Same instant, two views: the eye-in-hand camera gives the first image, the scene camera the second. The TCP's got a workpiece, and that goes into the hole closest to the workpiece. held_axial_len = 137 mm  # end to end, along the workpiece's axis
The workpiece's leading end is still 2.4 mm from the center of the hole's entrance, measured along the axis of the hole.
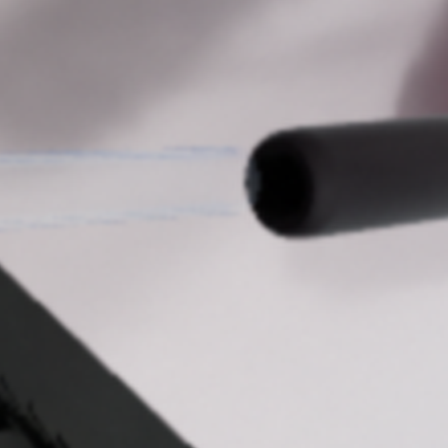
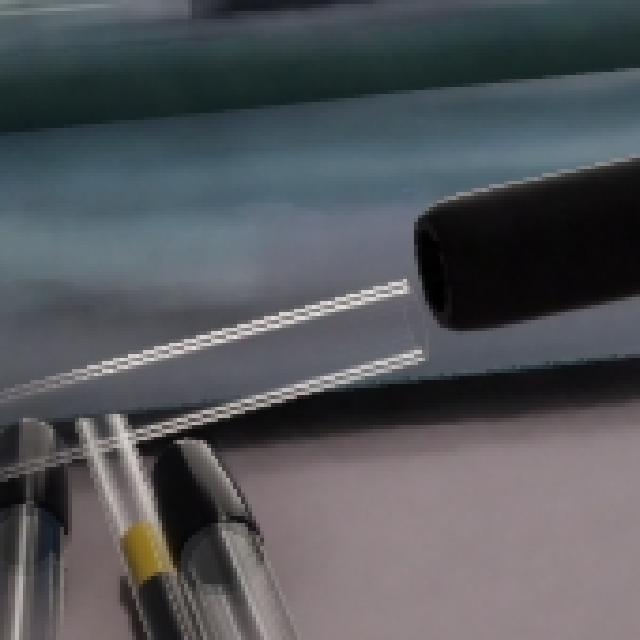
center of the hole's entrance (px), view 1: [279, 185]
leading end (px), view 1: [236, 180]
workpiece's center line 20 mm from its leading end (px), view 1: [64, 188]
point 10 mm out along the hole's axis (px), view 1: [199, 190]
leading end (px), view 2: [415, 320]
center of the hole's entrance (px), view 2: [434, 270]
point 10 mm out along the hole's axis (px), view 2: [296, 308]
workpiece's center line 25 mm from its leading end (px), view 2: [58, 419]
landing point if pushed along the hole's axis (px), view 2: [447, 311]
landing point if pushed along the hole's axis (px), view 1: [254, 178]
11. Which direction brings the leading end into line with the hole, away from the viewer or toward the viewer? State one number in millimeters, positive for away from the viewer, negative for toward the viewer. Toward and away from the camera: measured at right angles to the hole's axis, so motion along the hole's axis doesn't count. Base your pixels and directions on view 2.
0
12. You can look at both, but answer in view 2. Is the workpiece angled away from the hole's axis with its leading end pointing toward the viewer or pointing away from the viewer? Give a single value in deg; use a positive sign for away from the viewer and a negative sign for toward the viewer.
-0.3
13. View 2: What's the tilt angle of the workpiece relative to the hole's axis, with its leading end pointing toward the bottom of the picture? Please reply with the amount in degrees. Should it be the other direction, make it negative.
-0.2
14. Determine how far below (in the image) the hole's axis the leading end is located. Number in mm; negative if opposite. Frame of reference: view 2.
3
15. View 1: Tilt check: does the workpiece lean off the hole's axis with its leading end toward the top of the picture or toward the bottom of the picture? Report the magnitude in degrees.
down, 0.4 degrees
